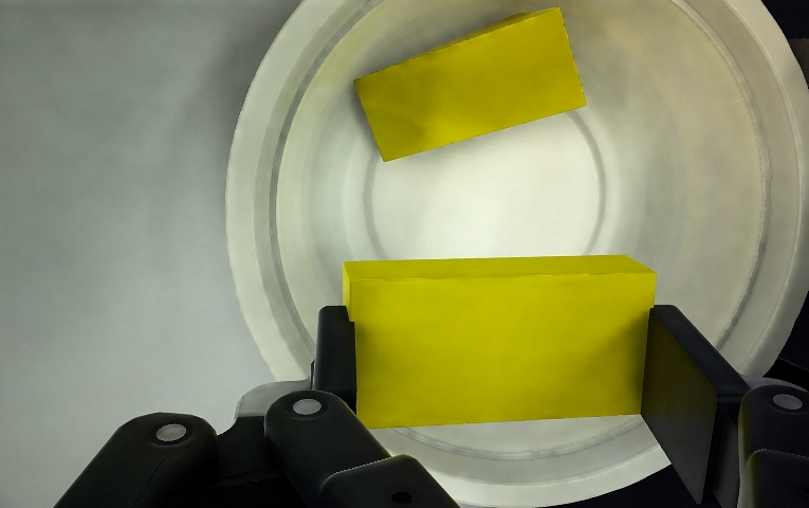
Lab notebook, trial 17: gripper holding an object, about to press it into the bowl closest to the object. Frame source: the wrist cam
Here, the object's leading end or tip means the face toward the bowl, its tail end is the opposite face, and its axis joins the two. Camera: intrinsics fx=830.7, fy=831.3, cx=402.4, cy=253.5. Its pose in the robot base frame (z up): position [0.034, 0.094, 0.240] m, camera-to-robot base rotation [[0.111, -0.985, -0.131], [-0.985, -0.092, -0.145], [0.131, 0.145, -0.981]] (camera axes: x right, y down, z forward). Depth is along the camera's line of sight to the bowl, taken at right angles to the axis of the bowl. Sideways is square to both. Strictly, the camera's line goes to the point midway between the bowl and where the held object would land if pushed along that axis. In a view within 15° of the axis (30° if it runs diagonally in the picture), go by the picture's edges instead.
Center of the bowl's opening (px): (539, 216)
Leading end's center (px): (485, 326)
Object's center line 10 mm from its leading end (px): (498, 342)
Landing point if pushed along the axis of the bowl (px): (453, 293)
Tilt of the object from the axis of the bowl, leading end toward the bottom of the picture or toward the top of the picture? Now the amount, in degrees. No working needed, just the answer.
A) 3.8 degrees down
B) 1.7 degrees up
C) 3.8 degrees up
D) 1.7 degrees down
C
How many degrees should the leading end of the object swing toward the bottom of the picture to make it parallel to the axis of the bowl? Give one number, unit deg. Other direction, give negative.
3.8
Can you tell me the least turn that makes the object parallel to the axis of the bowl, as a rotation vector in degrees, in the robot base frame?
[-2, 5, 0]
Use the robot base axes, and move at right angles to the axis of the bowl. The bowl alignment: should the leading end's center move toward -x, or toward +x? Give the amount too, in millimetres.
21.5 mm +x
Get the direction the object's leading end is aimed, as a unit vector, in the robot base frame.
[0.09, 0.03, -1.00]
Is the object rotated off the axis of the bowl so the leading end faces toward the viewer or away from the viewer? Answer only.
Toward
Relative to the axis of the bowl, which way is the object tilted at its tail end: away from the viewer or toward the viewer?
Away
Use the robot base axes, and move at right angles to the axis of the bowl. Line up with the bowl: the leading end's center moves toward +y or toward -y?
-y
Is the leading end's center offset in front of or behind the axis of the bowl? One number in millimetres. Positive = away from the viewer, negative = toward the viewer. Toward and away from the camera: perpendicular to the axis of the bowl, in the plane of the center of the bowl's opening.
-8.4
